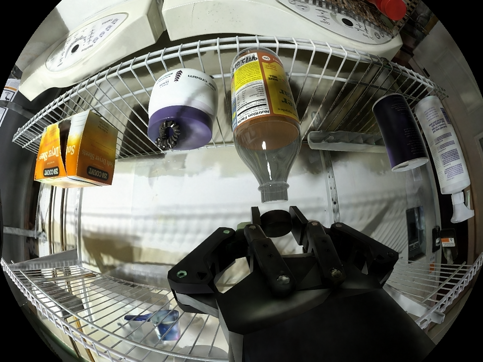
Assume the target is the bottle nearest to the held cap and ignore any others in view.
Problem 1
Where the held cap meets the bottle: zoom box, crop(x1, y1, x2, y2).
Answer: crop(240, 160, 340, 260)
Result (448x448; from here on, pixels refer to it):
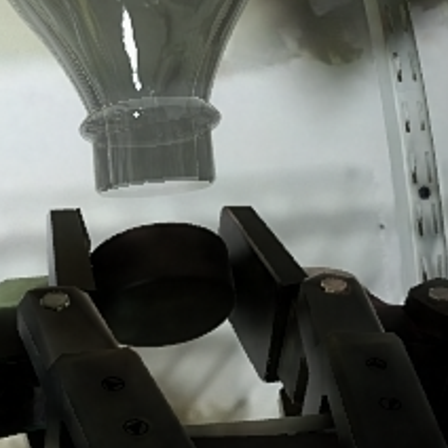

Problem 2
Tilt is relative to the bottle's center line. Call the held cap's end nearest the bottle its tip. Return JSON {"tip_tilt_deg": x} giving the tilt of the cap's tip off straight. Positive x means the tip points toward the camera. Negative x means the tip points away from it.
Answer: {"tip_tilt_deg": -30}

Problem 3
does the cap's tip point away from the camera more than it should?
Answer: yes

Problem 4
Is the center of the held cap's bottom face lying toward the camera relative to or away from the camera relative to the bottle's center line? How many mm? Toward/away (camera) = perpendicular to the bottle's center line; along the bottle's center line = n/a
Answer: Hard to tell from this view: somewhere between 1.0 mm toward and 13.0 mm away. A closer look or another angle would help.

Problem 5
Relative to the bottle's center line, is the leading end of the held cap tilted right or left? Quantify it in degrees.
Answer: left, 4 deg
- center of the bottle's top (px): x=155, y=190
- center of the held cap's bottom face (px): x=156, y=263
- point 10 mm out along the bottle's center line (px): x=158, y=240
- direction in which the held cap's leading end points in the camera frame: [-0.01, -0.70, 0.71]

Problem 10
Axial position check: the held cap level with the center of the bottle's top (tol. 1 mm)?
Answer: no
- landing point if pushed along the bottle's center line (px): x=151, y=195
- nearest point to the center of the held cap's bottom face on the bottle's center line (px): x=160, y=262
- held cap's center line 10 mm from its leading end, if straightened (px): x=159, y=311
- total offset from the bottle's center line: 6.9 mm
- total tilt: 31 deg
